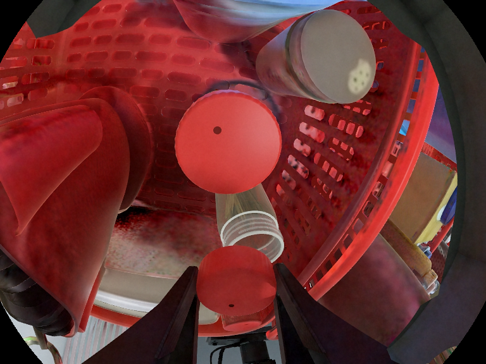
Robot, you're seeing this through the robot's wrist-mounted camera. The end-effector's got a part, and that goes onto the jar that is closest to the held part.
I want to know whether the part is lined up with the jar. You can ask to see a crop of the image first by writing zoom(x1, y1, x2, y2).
zoom(180, 190, 350, 360)
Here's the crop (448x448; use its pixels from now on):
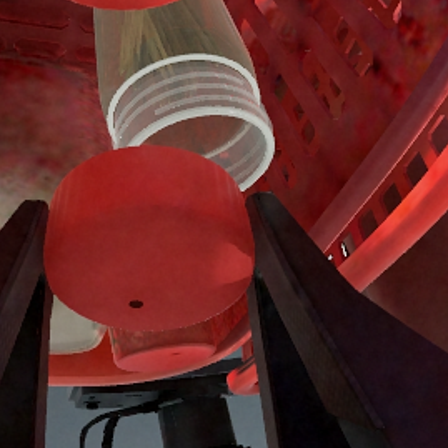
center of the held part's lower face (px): [148, 221]
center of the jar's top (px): [199, 166]
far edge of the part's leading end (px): [162, 279]
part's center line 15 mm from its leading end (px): [149, 273]
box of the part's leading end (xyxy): [49, 145, 245, 280]
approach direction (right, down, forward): [-0.16, -0.48, 0.86]
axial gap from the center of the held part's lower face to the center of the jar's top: 6.5 mm
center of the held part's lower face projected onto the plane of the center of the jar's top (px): [144, 198]
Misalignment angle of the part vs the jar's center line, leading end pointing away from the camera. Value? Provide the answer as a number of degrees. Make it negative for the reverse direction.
+13
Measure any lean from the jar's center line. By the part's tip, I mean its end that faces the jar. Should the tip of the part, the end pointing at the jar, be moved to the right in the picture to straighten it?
No
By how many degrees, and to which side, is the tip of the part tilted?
4° to the right
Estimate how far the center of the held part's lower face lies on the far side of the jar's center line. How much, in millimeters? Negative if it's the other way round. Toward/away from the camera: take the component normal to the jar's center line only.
+7.7
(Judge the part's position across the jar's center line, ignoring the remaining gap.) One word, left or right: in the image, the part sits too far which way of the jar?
left
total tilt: 14°
